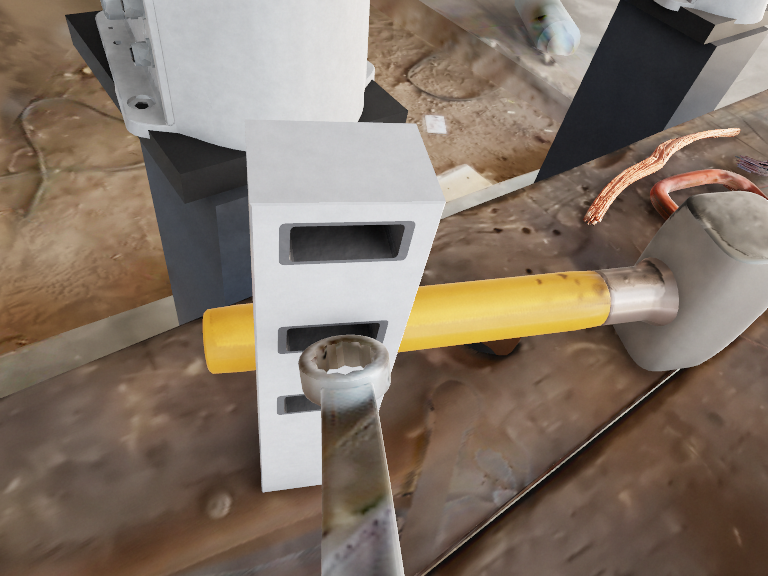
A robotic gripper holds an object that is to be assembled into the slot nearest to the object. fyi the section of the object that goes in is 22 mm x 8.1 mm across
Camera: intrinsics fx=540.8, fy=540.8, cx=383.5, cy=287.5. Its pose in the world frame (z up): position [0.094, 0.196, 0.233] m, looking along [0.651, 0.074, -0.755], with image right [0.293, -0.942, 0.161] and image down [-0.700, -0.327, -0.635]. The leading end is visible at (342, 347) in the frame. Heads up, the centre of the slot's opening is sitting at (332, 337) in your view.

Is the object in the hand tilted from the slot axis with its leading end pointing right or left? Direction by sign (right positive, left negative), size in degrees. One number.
3.9
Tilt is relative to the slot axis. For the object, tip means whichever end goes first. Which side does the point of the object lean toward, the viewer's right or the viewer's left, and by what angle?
The viewer's right, 3.9°
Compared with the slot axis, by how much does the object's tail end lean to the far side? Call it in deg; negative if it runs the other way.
-28.0
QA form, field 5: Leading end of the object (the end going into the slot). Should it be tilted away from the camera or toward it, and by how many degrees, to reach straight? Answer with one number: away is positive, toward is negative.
-28.0°
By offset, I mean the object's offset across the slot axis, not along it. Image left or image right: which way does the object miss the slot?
Image right
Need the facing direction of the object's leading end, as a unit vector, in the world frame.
[0.85, 0.28, -0.45]
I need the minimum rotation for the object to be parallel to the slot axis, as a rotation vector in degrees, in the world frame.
[13, -23, 9]
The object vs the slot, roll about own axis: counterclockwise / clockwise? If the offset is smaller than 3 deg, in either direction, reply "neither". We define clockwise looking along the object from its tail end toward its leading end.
Counterclockwise
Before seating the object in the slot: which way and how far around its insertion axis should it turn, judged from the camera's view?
clockwise 9.3°
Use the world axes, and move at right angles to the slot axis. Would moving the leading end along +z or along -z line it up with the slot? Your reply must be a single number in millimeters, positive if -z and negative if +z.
1.7
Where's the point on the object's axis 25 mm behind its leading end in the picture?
(344, 404)
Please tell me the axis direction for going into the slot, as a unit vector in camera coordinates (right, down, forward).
[-0.19, -0.77, 0.61]
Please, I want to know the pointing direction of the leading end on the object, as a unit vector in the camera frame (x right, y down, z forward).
[-0.09, -0.40, 0.91]
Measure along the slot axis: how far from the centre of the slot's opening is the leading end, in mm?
4.5 mm
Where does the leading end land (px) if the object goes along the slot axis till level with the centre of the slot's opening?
(340, 333)
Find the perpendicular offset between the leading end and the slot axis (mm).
2.5
